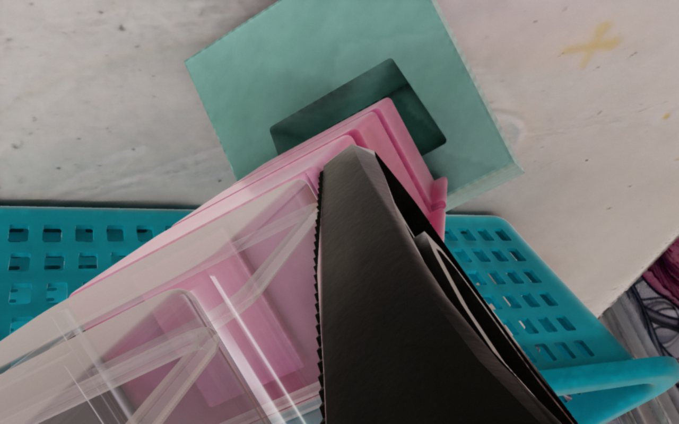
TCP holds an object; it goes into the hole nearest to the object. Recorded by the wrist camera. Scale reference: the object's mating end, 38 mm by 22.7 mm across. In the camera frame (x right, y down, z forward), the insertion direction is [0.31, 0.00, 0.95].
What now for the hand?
Swing the object's tail end 12° up in the image and 12° away from the camera, pivoting on its leading end. Move the object 8.3 mm up in the image and 3.5 mm away from the camera. Then slide it straight in.
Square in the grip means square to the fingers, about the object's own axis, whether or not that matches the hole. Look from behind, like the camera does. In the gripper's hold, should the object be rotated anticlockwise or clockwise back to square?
It should be rotated anticlockwise by 6 degrees.
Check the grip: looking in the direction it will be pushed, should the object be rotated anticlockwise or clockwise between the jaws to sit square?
It should be rotated anticlockwise between the jaws.
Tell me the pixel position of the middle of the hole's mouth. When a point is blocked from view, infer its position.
[350, 137]
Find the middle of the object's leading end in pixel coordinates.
[349, 174]
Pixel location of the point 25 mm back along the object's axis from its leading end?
[329, 200]
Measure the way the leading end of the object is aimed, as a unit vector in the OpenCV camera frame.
[0.16, -0.25, 0.95]
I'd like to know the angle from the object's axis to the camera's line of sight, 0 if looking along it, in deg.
14
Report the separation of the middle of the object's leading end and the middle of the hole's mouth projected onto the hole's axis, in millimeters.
4.4
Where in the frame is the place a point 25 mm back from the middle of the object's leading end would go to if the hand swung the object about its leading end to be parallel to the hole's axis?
[309, 167]
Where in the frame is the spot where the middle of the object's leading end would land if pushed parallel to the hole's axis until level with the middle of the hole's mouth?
[354, 175]
